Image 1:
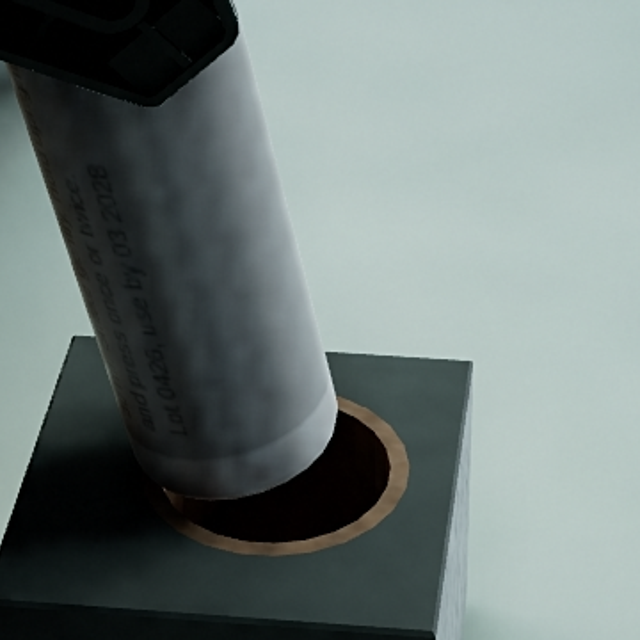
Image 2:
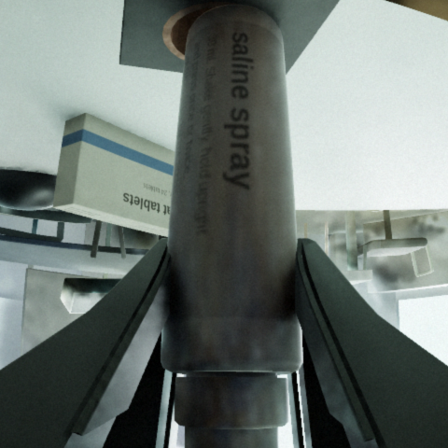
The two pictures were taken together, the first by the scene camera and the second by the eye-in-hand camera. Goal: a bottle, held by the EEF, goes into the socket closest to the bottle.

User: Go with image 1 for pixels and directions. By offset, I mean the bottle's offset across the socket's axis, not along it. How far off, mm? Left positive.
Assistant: 5 mm

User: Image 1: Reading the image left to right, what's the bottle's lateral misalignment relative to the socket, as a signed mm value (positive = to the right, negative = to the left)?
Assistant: -5 mm

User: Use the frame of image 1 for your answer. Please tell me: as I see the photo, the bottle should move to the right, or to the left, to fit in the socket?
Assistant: To the right

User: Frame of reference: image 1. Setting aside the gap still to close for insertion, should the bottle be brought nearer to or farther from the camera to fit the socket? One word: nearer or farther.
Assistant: nearer

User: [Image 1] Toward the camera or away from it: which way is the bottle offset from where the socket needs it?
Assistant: Away

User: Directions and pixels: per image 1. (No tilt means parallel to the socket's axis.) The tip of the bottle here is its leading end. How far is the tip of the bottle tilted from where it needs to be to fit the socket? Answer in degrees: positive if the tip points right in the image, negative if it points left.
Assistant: +11°

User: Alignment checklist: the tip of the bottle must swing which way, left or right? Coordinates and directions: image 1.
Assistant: left
